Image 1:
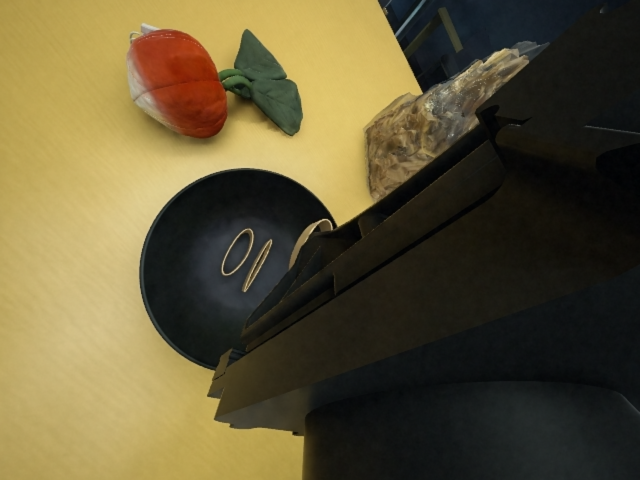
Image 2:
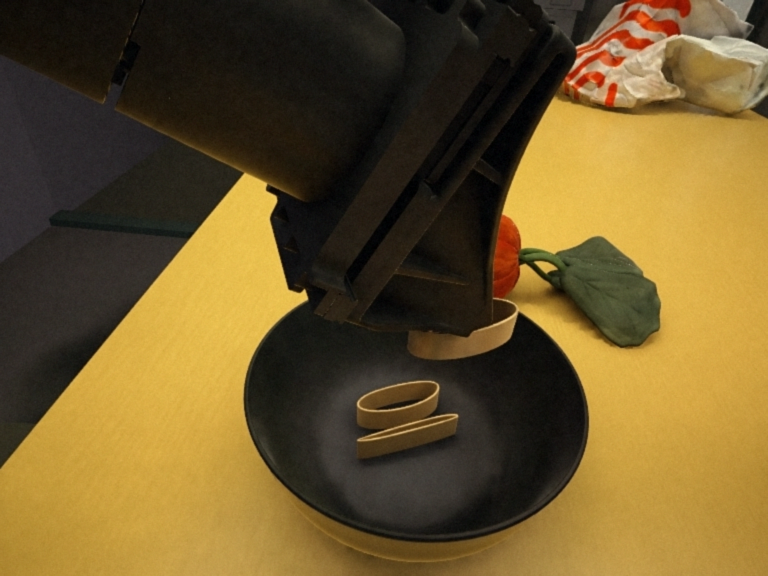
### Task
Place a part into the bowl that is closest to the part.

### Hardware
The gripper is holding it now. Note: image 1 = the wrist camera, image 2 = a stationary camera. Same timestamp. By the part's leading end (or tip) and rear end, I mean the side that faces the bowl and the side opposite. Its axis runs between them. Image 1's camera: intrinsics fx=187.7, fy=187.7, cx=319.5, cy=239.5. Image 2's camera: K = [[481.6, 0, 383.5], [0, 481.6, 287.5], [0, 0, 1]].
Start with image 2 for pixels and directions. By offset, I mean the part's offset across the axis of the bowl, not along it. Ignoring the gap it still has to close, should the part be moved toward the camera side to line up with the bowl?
No

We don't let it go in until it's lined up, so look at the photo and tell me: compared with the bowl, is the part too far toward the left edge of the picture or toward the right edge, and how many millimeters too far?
Toward the right edge, 19 mm

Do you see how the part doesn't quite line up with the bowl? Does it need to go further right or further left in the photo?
It needs to go further left.

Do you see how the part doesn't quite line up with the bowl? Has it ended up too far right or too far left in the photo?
It's ended up too far right.

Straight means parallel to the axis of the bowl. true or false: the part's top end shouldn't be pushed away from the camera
false
